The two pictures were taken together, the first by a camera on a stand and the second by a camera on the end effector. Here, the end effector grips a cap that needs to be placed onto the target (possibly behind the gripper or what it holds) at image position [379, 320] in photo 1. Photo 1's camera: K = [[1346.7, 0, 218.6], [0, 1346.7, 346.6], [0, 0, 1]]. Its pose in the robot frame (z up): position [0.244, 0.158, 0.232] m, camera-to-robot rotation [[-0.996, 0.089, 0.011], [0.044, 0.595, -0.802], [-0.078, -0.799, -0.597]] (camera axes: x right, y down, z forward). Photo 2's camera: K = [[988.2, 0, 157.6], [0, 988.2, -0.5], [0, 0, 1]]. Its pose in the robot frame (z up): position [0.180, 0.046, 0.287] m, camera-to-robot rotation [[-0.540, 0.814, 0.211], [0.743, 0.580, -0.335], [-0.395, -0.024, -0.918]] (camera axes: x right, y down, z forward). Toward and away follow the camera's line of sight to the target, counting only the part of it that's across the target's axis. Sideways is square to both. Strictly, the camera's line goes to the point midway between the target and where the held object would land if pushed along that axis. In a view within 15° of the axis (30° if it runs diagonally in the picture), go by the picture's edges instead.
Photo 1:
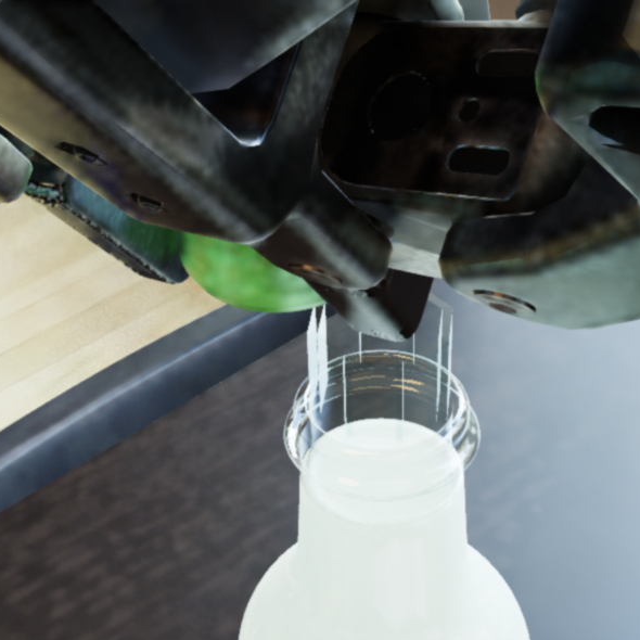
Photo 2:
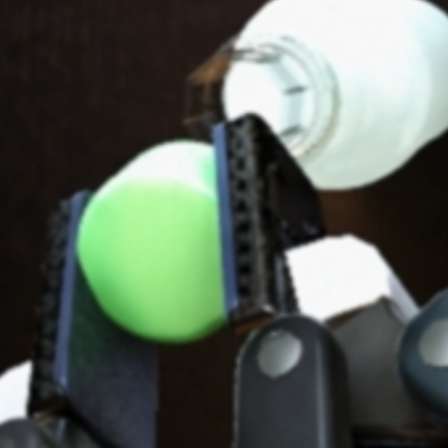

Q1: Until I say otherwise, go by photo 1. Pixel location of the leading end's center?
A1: (282, 243)

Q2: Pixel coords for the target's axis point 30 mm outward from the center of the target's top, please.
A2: (378, 122)

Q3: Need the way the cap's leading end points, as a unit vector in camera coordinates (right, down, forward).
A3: [0.09, 0.69, 0.71]

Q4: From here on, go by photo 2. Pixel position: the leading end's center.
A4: (191, 220)

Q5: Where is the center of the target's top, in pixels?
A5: (234, 108)

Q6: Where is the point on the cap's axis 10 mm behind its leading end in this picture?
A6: (174, 240)

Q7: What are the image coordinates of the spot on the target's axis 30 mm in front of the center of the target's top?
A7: (168, 124)

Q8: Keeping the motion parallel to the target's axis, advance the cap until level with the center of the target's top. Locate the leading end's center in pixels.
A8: (232, 199)

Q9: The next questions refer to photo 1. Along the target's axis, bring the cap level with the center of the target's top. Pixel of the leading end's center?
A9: (289, 369)

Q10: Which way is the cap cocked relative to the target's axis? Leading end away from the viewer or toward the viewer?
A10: away

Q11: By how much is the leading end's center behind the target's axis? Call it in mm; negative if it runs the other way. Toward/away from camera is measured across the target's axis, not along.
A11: -10.2

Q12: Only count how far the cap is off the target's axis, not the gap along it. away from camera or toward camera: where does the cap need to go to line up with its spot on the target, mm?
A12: away from camera, 10.2 mm

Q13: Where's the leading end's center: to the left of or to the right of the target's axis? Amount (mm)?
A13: left, 12.2 mm

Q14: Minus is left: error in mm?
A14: -12.2 mm

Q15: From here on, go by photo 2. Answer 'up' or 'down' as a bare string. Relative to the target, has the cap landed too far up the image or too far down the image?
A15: down

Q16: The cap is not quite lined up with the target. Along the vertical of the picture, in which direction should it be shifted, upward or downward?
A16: Upward
